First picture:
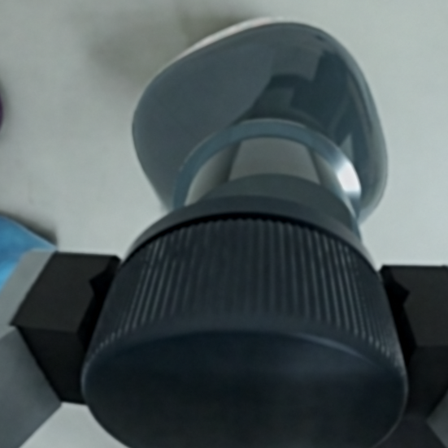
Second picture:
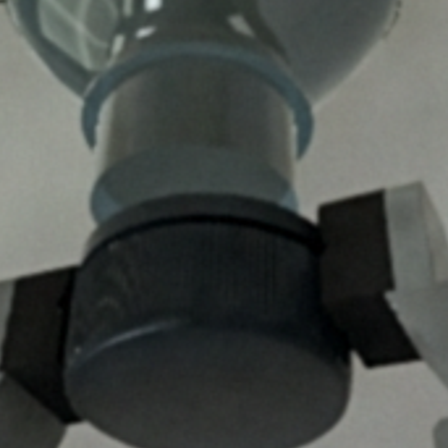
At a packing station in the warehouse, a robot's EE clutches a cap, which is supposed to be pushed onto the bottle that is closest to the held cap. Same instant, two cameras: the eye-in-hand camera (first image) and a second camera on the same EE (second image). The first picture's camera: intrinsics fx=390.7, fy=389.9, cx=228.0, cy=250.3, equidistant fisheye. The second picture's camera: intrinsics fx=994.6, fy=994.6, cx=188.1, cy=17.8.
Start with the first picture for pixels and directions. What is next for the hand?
Tilt the cap's back end 2° toward the camera, pivoting on its leading end. Shift the cap 3.3 mm right. Then slide it straight on.
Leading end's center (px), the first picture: (247, 312)
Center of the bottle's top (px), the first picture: (269, 261)
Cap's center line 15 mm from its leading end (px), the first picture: (243, 402)
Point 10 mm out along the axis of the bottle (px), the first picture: (270, 301)
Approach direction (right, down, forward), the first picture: [0.06, -0.59, 0.81]
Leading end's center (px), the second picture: (211, 276)
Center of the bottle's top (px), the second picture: (193, 210)
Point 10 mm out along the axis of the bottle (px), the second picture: (191, 267)
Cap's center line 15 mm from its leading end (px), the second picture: (208, 373)
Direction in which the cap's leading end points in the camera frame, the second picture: [0.05, -0.67, 0.74]
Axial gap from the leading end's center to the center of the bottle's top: 12.4 mm
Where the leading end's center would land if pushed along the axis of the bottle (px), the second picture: (213, 205)
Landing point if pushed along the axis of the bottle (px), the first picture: (249, 261)
